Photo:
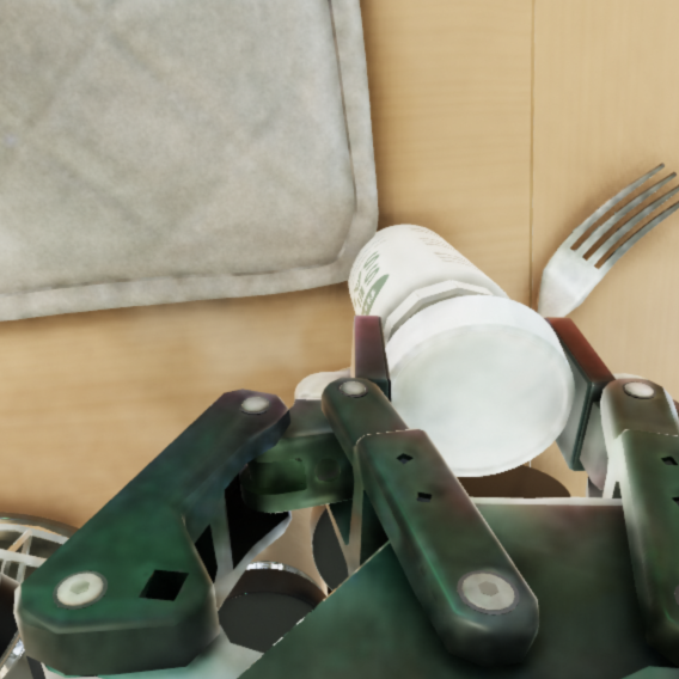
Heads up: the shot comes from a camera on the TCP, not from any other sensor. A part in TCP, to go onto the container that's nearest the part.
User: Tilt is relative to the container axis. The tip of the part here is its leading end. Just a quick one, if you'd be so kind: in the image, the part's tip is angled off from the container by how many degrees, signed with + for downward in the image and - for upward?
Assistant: -14°
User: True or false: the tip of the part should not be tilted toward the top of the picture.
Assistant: True
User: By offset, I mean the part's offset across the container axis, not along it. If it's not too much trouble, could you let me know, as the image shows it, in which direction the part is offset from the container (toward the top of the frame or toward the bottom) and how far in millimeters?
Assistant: Toward the top of the frame, 0.8 mm
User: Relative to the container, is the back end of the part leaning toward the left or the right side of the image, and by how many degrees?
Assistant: Toward the left side, 5 degrees
